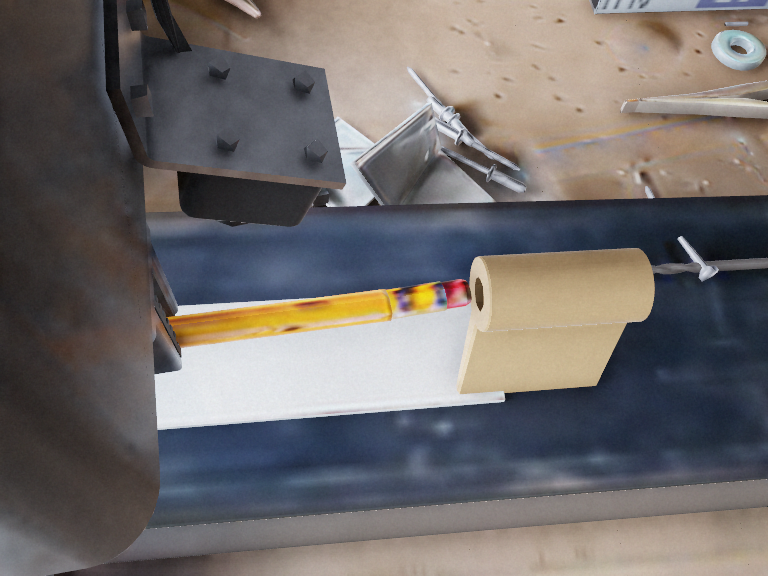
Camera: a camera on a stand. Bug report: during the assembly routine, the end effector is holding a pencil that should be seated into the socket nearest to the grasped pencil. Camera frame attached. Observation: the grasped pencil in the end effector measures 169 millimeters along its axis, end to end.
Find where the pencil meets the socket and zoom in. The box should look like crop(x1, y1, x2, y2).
crop(360, 230, 520, 390)
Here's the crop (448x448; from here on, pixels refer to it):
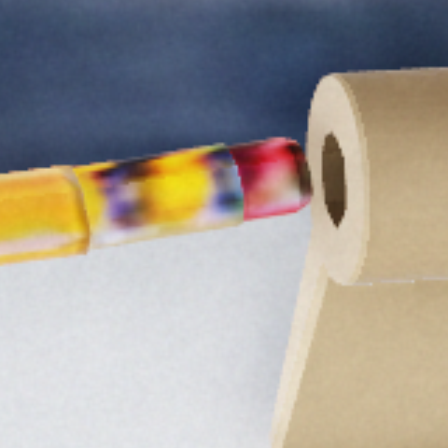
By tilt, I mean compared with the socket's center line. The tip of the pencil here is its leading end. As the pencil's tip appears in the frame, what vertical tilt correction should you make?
Tip tilted down
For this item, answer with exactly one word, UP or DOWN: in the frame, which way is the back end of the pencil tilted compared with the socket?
DOWN
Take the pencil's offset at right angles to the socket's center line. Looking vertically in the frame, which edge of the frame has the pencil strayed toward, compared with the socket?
The top edge
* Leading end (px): (304, 173)
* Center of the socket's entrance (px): (333, 179)
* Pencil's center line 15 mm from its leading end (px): (155, 194)
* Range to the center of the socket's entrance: 22.9 cm
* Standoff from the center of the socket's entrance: 2.8 mm
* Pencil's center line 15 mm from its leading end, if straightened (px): (154, 182)
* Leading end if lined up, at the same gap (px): (305, 181)
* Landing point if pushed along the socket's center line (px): (332, 172)
